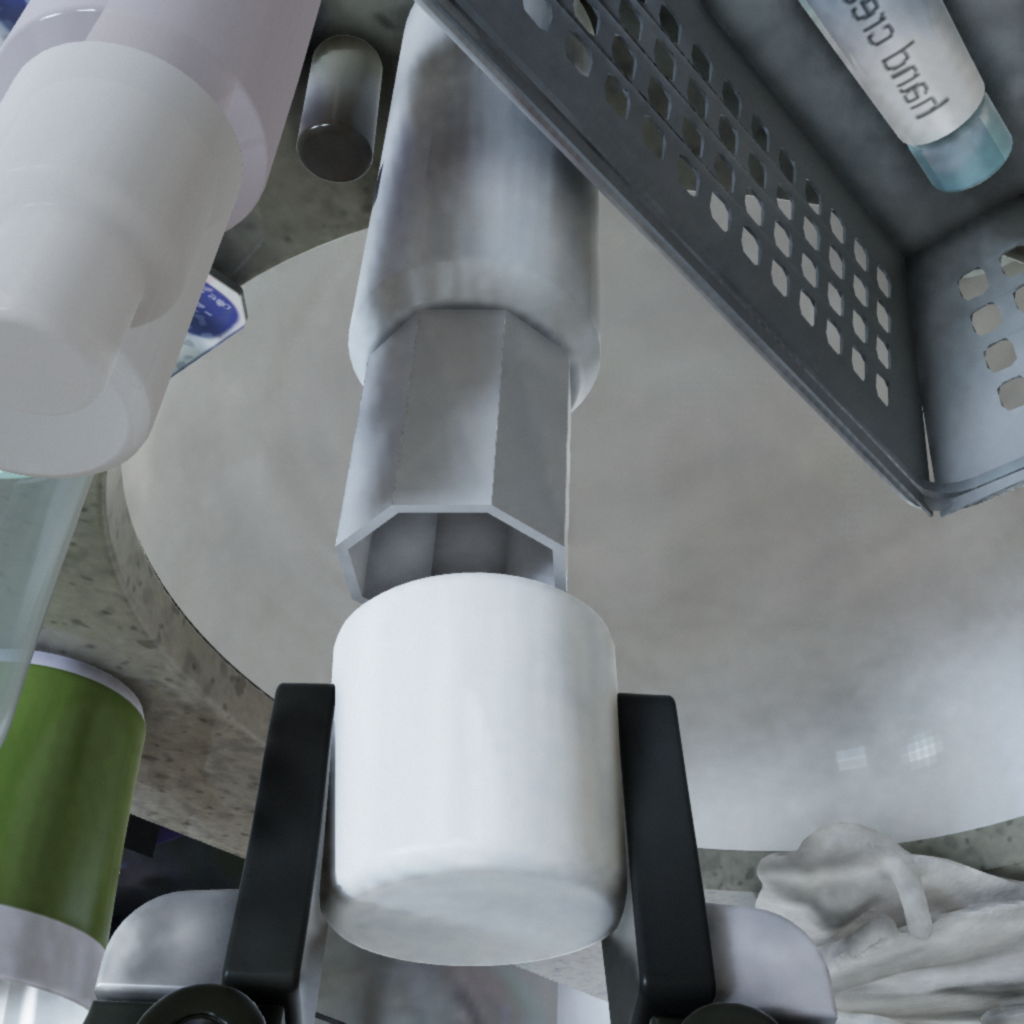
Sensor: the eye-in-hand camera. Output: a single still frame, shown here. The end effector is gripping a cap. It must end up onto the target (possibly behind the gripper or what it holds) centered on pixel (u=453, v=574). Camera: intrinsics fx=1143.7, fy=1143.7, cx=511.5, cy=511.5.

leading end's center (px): (474, 645)
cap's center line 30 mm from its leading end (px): (473, 883)
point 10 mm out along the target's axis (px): (446, 645)
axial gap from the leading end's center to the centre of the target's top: 4.4 mm
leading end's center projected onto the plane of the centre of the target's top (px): (477, 614)
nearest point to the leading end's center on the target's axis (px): (450, 605)
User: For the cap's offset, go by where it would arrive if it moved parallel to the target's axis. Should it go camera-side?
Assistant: Yes.
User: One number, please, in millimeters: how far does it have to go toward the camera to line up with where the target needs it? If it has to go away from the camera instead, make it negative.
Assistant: +8.6 mm
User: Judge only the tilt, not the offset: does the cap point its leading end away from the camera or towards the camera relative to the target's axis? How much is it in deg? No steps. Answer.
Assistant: away, 1°
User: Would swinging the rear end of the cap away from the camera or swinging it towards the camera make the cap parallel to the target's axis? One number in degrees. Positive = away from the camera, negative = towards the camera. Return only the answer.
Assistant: 1
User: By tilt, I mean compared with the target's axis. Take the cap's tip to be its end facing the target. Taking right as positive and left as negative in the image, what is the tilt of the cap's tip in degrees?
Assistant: -4°
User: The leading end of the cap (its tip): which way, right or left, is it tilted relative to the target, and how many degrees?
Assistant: Left, 4°
